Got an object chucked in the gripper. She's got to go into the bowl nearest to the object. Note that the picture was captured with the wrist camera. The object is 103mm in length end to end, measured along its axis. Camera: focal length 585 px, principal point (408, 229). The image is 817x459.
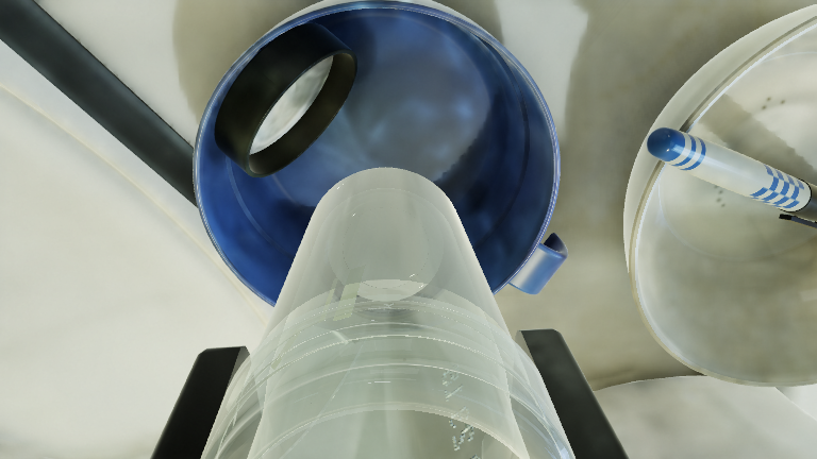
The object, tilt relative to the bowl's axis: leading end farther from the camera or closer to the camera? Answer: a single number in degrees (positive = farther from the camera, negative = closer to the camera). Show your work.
If it were straight, the object would be seen about 31° from end-on
It's seen about 19° from end-on
Its back end leans 31 - 19 = 12° closer to the camera, so its leading end points farther from the camera
=> +12

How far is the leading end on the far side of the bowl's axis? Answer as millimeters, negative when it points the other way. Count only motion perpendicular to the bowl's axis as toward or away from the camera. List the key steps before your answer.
Leading end at (385, 241), bowl at (379, 194)
Gap along the axis ≈ 15.9 mm
Pushed straight in, it lands at (384, 214)
Its miss has a component of 20.3 px farther from the camera
Scale that way ≈ 3.0 px/mm
Offset = 20.3 / 3.0 = 6.8 mm
=> +6.8
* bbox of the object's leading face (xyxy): [308, 166, 460, 310]
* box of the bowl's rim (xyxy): [198, 8, 554, 331]
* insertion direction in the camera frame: [-0.05, -0.49, 0.87]
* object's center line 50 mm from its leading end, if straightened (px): (389, 367)
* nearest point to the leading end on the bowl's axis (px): (380, 219)
